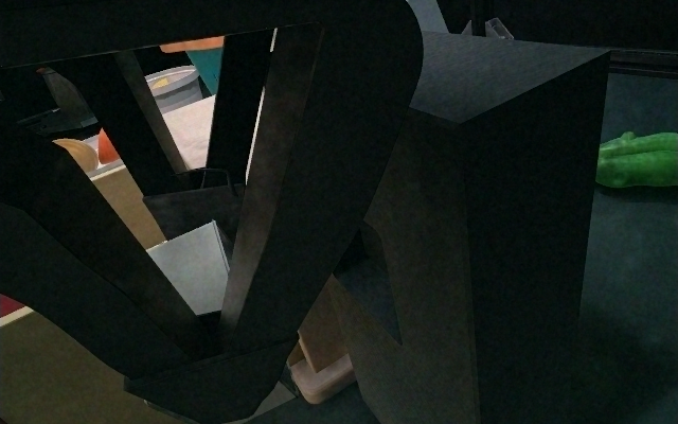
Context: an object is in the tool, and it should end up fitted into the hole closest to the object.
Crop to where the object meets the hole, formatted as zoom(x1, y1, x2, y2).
zoom(80, 14, 490, 424)
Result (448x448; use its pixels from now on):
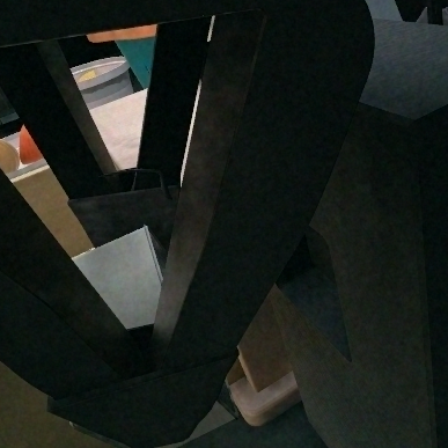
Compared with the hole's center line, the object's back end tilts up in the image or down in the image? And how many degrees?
4.1° up
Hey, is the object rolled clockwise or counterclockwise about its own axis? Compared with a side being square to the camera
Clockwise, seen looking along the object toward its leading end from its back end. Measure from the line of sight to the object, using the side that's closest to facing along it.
Counterclockwise
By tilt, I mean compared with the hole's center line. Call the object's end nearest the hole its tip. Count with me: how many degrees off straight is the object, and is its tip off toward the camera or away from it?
12.4 degrees, toward the camera.
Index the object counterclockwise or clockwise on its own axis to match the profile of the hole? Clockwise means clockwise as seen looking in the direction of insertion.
Counterclockwise
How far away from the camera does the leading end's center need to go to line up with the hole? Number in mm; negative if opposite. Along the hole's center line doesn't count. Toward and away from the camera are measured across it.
0
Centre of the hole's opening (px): [295, 267]
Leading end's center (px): [194, 323]
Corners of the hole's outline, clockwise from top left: [242, 175], [327, 239], [353, 366], [275, 285]
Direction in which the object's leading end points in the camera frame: [0.91, -0.41, 0.10]
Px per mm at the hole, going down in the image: 4.1
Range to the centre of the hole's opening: 11.8 cm
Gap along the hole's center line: 27 mm
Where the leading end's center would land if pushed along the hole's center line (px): [295, 267]
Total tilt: 13.1°
